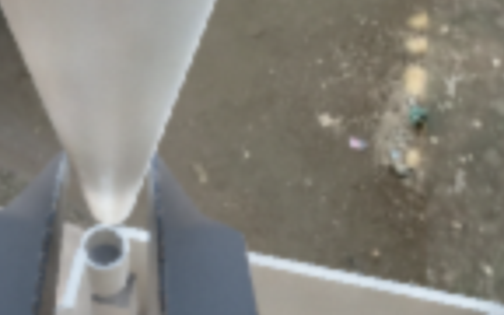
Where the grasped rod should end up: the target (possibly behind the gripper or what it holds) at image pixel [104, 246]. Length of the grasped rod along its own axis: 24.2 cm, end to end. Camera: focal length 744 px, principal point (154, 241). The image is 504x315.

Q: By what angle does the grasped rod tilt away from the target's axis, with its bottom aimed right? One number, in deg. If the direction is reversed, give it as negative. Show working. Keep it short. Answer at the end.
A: Bottom at (110, 203)
50 mm back along its center line: (110, 189)
If it were straight, that would be at (110, 121)
The difference has a component of 0.9 px left
At about 3.77 px/mm, that's 0.9 / 3.77 = 0.2 mm
Its upper end leans asin(0.2 / 50) = 0° that way
Answer: 0
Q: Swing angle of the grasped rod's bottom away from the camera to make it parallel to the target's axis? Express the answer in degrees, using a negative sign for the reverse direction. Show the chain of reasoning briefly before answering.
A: Bottom at (110, 203)
50 mm back along its center line: (110, 189)
If it were straight, that would be at (110, 121)
The difference has a component of 61.2 px towards the camera
At about 3.28 px/mm, that's 61.2 / 3.28 = 18.7 mm
Its upper end leans asin(18.7 / 50) = 22° that way, so its bottom points away from the camera
Answer: -22
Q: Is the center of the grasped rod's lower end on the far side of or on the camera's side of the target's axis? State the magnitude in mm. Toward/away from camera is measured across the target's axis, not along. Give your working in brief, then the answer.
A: Bottom at (110, 203), target at (104, 246)
Gap along the axis ≈ 36.7 mm
Pushed straight in, it lands at (110, 246)
Its miss has a component of 0.2 px away from the camera
Scale that way ≈ 2.45 px/mm
Offset = 0.2 / 2.45 = 0.1 mm
Answer: Far side, 0.1 mm
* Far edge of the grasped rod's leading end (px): (110, 181)
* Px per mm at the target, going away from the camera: 2.5
